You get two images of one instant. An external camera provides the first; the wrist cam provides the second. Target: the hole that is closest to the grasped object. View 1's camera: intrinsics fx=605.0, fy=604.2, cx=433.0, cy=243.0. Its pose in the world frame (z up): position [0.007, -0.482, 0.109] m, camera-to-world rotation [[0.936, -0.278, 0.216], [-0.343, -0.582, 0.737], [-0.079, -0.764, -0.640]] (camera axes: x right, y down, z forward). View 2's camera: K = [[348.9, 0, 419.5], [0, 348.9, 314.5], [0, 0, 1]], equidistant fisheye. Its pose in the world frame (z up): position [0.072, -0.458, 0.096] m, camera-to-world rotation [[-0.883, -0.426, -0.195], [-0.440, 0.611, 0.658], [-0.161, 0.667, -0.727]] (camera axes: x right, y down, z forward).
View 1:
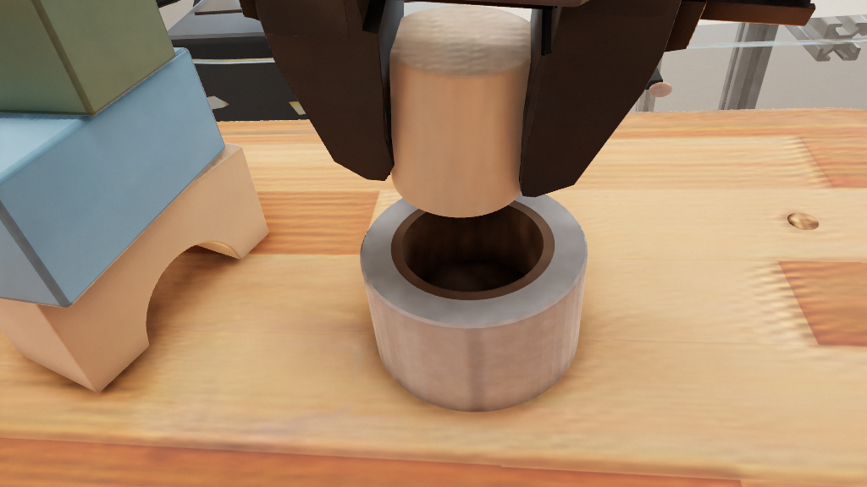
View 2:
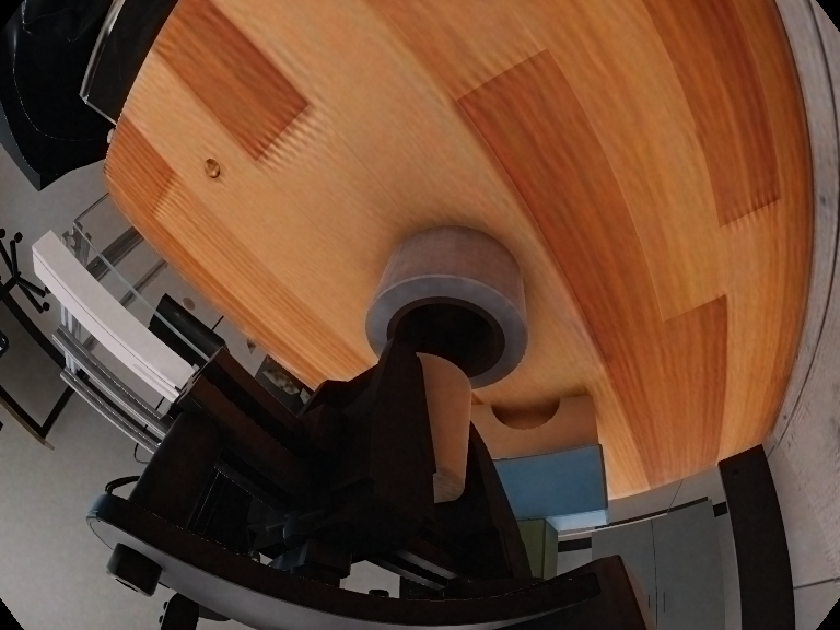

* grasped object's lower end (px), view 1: (458, 174)
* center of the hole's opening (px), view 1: (471, 241)
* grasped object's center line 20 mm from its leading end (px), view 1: (460, 89)
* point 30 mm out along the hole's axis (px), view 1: (465, 114)
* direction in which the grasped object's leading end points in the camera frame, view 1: [0.01, 0.72, 0.69]
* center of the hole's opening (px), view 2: (445, 343)
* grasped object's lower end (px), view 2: (422, 387)
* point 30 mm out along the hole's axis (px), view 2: (430, 434)
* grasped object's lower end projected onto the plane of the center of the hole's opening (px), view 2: (428, 357)
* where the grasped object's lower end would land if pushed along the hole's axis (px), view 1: (461, 218)
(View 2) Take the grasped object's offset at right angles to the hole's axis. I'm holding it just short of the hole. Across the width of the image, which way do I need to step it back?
To the right.
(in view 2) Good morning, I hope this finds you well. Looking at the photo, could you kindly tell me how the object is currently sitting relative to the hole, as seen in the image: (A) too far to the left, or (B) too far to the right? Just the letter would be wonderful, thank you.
A
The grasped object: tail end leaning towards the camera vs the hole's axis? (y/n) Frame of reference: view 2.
yes
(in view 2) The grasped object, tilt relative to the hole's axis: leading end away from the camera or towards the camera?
away
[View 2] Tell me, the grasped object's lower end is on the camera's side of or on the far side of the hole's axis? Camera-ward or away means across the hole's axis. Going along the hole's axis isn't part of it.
far side
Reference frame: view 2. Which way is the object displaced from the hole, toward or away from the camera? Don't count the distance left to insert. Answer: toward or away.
away
